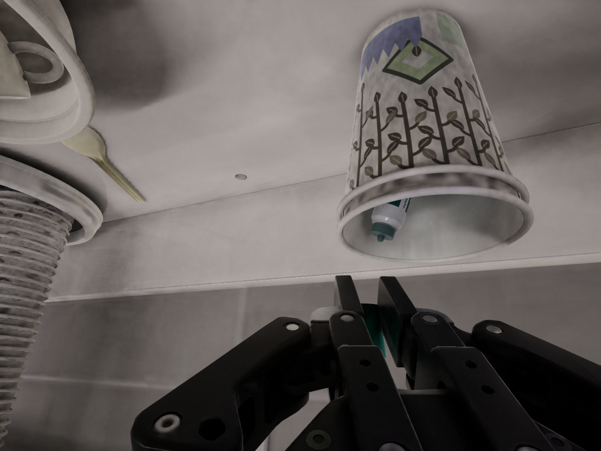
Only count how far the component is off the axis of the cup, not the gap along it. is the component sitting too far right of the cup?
no
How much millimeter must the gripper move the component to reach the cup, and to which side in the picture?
31.3 mm to the right
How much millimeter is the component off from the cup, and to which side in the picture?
31.3 mm to the left
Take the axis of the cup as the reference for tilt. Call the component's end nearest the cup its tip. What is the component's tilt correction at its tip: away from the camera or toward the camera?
The tip needs 5° away from the camera.
